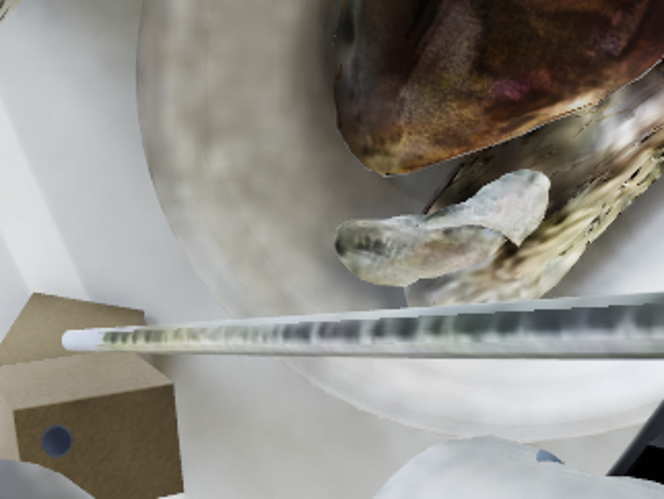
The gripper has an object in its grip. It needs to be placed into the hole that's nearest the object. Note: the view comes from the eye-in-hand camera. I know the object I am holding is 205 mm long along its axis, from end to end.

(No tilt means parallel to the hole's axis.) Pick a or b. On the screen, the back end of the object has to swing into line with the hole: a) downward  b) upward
a
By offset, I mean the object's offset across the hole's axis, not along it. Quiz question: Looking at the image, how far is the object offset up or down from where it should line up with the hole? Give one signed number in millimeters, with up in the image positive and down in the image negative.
+22.3 mm
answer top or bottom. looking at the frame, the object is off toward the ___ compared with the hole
top
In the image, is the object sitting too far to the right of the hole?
Yes
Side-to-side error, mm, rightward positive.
5.2 mm
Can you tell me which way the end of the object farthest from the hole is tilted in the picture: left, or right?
Right
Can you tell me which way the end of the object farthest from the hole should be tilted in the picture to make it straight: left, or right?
Left
